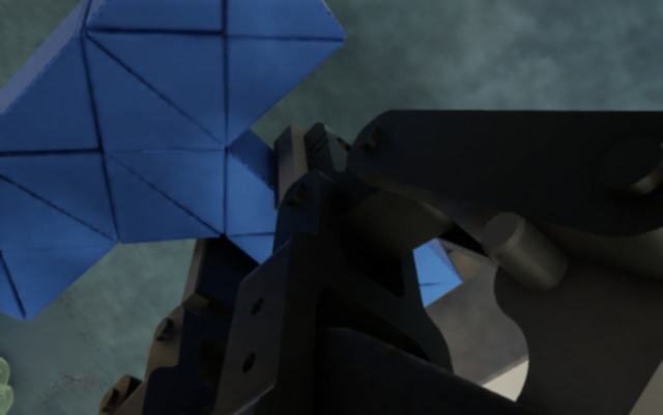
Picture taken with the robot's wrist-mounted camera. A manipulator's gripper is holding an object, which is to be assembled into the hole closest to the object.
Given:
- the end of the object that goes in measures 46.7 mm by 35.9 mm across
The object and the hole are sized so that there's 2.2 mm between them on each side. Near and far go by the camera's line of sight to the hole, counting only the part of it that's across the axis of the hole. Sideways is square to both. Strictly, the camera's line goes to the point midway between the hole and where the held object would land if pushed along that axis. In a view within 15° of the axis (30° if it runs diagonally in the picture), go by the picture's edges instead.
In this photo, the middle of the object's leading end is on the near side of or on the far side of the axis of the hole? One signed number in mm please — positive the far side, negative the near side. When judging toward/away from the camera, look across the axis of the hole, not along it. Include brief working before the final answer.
Leading end at (397, 258), hole at (418, 255)
Gap along the axis ≈ 22.7 mm
Pushed straight in, it lands at (435, 292)
Its miss has a component of 37.3 px to the near side
Scale that way ≈ 1.8 px/mm
Offset = 37.3 / 1.8 = 20.7 mm
Answer: -20.7
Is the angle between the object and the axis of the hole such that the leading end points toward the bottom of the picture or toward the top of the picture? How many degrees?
1° up
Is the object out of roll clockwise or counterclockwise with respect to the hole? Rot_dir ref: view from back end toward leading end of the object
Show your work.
Across its leading end, its midline runs from (360, 285) to (436, 230)
Matched to the hole, that would run from (359, 283) to (437, 232)
So it's rolled about 4° counterclockwise
Answer: Counterclockwise
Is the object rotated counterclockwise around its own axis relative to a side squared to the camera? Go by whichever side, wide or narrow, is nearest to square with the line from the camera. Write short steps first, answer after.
Across its leading end, its midline runs from (360, 285) to (436, 230)
Square to the camera, that would run from (366, 295) to (428, 221)
So it's rolled about 18° clockwise
Answer: No
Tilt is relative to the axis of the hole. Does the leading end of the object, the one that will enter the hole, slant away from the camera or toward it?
away
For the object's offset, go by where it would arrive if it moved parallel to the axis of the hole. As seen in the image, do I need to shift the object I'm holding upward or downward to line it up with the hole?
upward
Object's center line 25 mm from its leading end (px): (354, 222)
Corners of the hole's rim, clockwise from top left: (369, 243), (443, 189), (483, 271), (390, 331)
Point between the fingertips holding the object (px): (276, 204)
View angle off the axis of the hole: 51°
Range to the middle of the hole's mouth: 21.1 cm
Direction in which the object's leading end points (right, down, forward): [0.61, 0.50, 0.62]
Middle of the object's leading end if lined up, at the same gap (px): (383, 222)
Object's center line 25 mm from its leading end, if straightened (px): (350, 216)
